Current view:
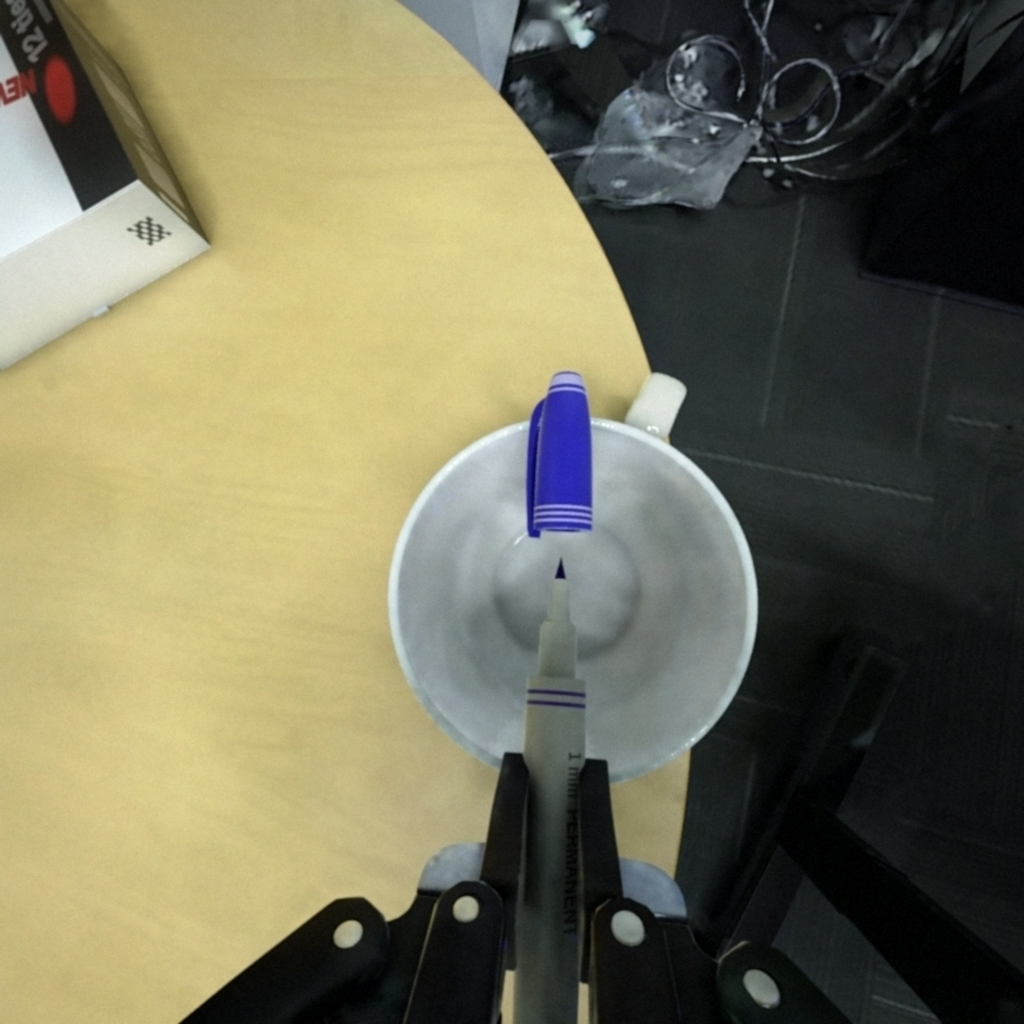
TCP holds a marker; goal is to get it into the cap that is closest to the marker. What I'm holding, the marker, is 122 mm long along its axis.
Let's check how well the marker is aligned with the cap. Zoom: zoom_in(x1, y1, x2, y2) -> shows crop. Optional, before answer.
zoom_in(450, 470, 620, 640)
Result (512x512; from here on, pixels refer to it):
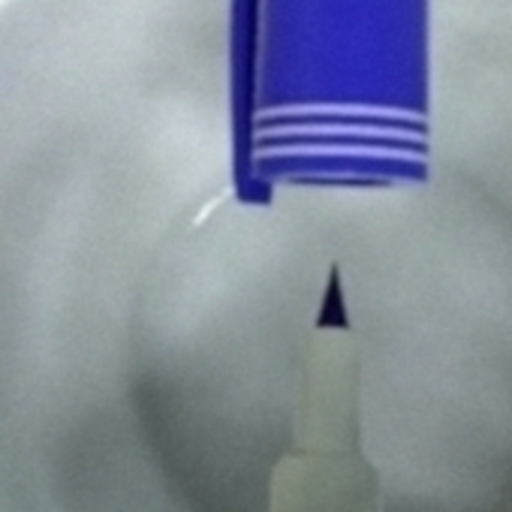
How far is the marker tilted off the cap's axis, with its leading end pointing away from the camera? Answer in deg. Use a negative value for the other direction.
16
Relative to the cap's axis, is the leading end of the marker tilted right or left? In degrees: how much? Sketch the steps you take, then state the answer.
Leading end at (334, 256)
20 mm back along its center line: (327, 461)
If it were straight, that would be at (329, 463)
The difference has a component of 1.7 px left
At about 10.58 px/mm, that's 1.7 / 10.58 = 0.2 mm
Its rear end leans asin(0.2 / 20) = 1° that way, so its leading end points right
Answer: 1° right
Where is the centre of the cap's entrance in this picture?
(339, 181)
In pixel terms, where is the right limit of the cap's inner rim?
(393, 183)
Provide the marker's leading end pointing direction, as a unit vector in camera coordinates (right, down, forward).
[0.07, -0.92, 0.38]
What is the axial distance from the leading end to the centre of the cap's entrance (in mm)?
7.9
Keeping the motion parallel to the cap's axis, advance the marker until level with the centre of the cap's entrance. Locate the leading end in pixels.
(336, 175)
